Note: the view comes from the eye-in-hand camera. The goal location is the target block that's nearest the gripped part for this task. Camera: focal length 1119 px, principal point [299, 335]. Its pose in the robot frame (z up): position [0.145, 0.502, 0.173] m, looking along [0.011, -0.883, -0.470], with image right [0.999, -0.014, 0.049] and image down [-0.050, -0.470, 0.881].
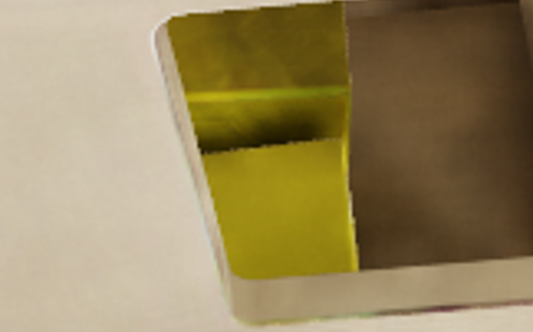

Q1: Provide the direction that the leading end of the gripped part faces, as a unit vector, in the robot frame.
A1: [-0.01, -0.01, -1.00]

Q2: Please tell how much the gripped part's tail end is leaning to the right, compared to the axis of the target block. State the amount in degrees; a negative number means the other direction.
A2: 1

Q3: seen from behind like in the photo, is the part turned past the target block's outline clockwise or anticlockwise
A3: anticlockwise

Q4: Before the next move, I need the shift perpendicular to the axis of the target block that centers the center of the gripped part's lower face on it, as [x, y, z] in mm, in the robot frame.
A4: [0.3, 4.0, 0.0]

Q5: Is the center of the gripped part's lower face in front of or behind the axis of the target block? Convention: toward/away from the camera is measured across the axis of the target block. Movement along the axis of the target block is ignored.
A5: Behind

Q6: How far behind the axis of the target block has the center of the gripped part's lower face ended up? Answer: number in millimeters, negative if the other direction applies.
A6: 4.0

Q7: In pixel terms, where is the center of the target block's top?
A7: [249, 161]

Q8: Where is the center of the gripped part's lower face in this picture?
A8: [250, 209]

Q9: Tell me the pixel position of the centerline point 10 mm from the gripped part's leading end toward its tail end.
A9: [253, 267]

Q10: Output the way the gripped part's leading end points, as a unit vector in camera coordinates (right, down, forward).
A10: [-0.06, -0.88, 0.48]

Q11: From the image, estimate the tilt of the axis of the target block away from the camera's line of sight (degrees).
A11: 53

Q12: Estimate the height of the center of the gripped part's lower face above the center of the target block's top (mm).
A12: 5.6

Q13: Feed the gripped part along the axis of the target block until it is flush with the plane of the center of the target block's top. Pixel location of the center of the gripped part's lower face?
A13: [249, 178]

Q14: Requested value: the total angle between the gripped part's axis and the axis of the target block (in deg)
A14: 1
